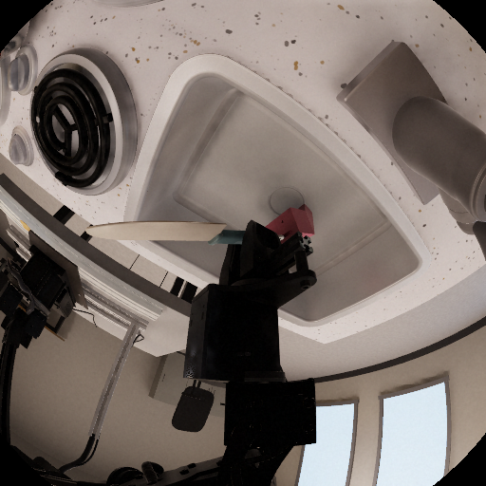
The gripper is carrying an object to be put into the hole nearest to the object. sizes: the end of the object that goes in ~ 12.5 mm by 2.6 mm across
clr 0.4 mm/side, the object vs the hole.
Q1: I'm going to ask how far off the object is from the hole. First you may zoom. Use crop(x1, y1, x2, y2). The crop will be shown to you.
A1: crop(240, 200, 340, 300)
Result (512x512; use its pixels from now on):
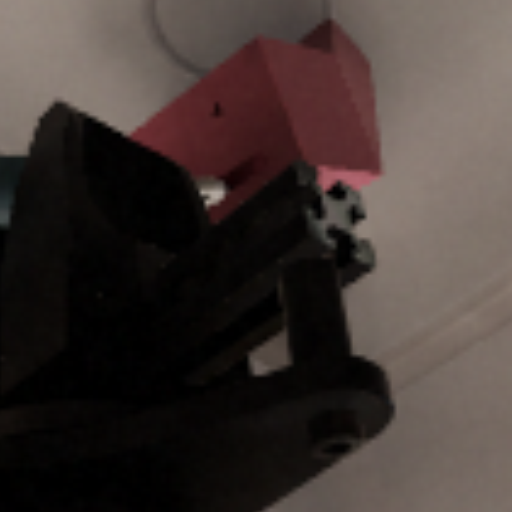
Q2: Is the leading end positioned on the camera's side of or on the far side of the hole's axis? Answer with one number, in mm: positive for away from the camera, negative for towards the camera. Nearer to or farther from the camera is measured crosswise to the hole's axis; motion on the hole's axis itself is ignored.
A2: 0.0
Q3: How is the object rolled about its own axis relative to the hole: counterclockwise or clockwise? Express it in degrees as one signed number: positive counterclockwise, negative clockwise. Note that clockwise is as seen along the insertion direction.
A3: -5
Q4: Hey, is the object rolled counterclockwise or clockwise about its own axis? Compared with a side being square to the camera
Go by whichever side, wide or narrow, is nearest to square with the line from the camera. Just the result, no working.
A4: Counterclockwise
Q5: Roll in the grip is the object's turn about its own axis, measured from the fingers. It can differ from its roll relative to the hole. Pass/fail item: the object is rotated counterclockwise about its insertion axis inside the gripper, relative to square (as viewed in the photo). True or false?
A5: False
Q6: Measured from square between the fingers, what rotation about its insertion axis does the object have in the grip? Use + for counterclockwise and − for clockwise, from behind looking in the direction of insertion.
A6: -11°
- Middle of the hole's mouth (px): (239, 174)
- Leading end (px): (213, 196)
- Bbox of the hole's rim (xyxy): [213, 151, 267, 196]
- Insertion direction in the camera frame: [0.79, 0.04, 0.61]
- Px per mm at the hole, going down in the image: 5.6
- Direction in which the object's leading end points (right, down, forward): [0.78, 0.01, 0.63]
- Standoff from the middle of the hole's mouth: 6.4 mm
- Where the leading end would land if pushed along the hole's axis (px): (237, 198)
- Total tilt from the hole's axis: 2 degrees
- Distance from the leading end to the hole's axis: 4.3 mm
